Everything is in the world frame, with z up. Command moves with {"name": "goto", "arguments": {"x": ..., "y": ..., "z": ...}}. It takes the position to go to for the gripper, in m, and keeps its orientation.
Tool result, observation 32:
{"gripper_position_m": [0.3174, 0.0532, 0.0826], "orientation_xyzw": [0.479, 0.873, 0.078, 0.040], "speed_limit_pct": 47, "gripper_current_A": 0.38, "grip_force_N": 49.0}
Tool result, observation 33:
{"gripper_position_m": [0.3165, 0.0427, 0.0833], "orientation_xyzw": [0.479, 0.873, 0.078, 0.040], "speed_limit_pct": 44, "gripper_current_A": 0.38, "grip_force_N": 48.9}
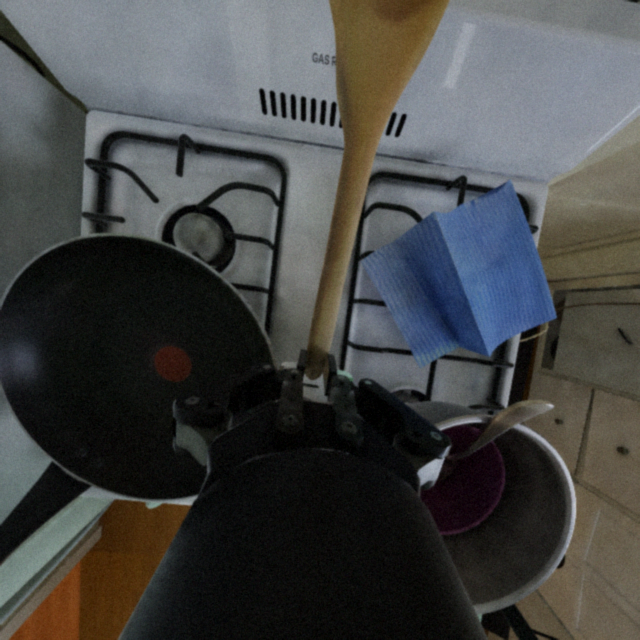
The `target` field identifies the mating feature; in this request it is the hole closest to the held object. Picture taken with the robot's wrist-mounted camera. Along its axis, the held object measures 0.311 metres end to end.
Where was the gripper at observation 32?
[0.3174, 0.0532, 0.0826]
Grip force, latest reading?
48.9 N
